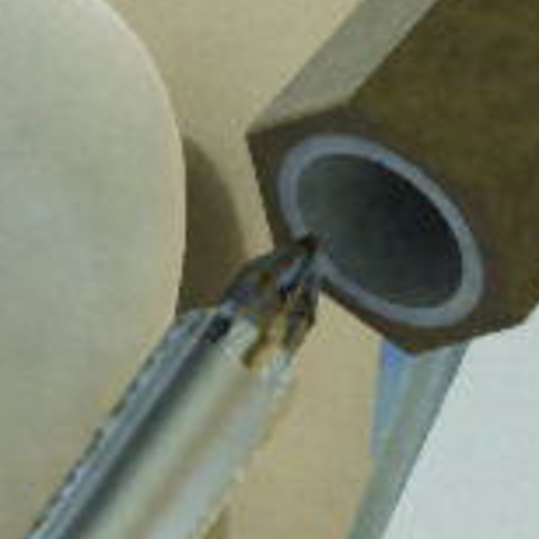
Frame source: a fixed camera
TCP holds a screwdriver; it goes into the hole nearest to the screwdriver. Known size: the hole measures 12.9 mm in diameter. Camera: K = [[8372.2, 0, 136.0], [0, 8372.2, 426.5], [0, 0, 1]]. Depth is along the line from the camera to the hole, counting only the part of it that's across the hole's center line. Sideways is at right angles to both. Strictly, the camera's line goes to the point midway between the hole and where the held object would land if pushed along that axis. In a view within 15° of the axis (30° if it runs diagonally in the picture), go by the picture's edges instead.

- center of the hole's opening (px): (379, 231)
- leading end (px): (316, 240)
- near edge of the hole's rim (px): (418, 187)
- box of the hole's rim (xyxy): [296, 152, 463, 308]
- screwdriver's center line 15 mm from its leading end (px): (207, 399)
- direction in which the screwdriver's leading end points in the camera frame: [0.47, -0.69, 0.55]
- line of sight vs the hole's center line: 54.4 degrees
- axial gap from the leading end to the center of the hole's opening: 5.6 mm
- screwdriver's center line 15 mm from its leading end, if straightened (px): (189, 384)
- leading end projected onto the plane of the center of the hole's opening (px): (363, 186)
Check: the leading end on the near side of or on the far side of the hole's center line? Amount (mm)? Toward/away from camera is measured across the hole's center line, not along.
2.5 mm to the near side
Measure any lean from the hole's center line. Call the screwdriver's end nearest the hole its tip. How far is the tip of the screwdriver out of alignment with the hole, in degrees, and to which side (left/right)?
5.8 degrees, left
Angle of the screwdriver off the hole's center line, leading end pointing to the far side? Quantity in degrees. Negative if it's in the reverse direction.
-0.2
